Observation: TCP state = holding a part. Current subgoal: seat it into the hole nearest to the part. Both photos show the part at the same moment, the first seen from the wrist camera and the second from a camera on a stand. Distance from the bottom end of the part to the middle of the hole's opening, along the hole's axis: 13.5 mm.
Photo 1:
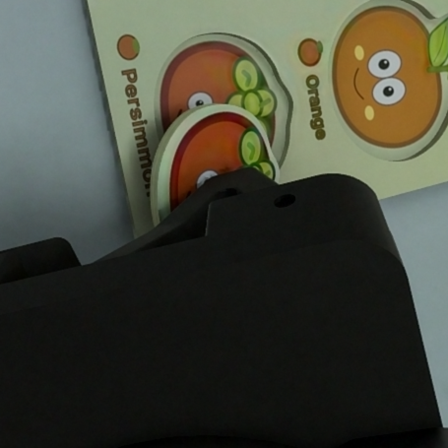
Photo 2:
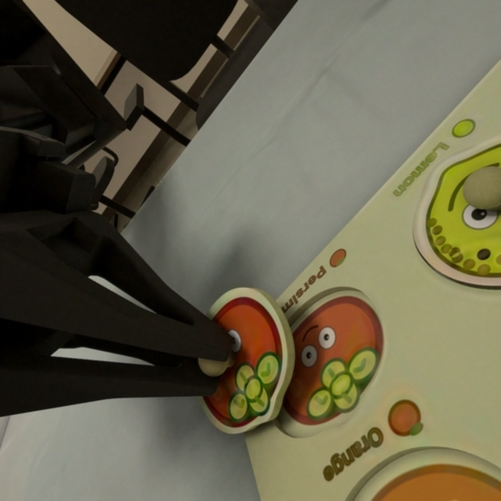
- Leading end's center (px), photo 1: [215, 189]
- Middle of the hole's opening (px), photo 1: [223, 115]
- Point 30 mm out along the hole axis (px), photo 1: [258, 113]
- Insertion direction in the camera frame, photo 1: [-0.27, -0.04, 0.96]
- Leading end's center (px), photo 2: [242, 358]
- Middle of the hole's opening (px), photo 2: [316, 357]
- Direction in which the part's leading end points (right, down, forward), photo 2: [0.71, 0.10, 0.69]
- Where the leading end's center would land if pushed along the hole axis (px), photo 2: [268, 369]
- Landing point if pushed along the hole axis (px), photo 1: [202, 184]
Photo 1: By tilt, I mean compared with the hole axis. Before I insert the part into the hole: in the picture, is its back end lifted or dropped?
Dropped
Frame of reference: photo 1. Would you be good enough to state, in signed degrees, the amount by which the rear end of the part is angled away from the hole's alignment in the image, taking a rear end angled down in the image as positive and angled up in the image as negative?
+3.1°
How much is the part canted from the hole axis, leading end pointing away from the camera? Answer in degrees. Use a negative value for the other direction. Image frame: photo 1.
-21.5
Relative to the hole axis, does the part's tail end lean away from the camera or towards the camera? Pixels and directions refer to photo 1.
Away
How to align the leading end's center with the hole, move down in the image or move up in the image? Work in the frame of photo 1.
Up
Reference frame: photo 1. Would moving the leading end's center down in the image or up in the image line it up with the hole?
Up
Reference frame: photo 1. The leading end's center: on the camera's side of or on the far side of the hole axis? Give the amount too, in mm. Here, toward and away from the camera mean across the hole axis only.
4 mm to the camera's side
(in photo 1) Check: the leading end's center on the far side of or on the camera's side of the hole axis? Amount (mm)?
4 mm to the camera's side
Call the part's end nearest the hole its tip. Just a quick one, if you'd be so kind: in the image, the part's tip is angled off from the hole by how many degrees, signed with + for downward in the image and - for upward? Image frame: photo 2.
-19.0°
